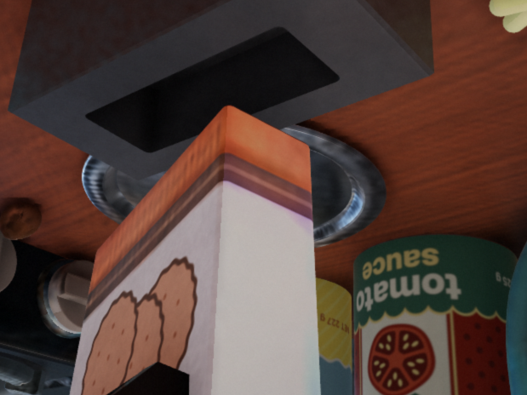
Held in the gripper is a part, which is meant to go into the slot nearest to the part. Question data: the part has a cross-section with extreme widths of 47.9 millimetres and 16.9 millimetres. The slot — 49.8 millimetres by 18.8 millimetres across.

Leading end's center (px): [194, 200]
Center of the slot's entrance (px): [205, 98]
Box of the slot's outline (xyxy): [82, 24, 342, 154]
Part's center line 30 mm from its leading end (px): [181, 345]
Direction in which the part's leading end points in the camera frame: [0.03, -0.76, 0.65]
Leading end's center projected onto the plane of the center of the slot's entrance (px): [203, 104]
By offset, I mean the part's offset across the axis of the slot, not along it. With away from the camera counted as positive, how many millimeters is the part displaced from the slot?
2.0 mm
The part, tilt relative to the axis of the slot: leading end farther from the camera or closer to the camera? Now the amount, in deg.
Farther, 15 deg
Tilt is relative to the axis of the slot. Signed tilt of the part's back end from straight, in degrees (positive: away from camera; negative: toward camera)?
-15°
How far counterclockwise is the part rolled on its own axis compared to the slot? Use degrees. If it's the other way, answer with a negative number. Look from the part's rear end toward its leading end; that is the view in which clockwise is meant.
18
